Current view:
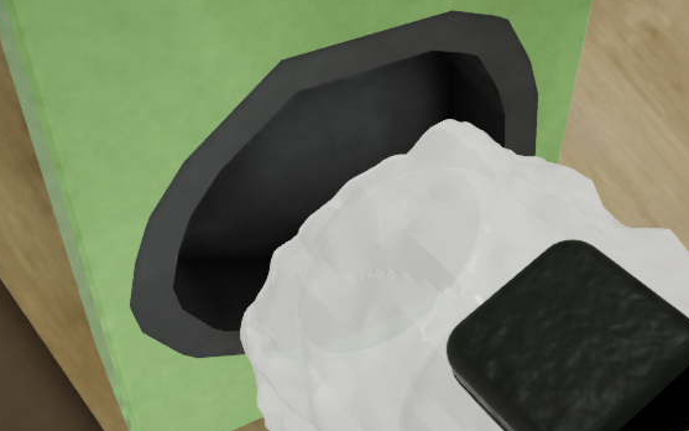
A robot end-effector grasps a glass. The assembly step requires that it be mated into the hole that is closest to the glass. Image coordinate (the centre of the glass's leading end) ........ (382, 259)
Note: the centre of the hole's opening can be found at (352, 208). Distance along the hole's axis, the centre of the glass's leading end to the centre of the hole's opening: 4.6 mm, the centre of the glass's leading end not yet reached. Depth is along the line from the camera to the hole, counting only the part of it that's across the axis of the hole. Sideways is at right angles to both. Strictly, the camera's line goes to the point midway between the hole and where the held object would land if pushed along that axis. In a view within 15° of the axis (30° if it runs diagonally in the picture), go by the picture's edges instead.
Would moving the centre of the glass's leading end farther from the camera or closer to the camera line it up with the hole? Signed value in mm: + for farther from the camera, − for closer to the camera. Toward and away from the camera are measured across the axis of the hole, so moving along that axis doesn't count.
-10
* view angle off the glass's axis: 55°
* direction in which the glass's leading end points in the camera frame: [-0.56, -0.52, 0.65]
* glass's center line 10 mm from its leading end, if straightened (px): (412, 300)
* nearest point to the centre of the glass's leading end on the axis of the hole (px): (366, 226)
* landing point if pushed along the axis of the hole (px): (368, 241)
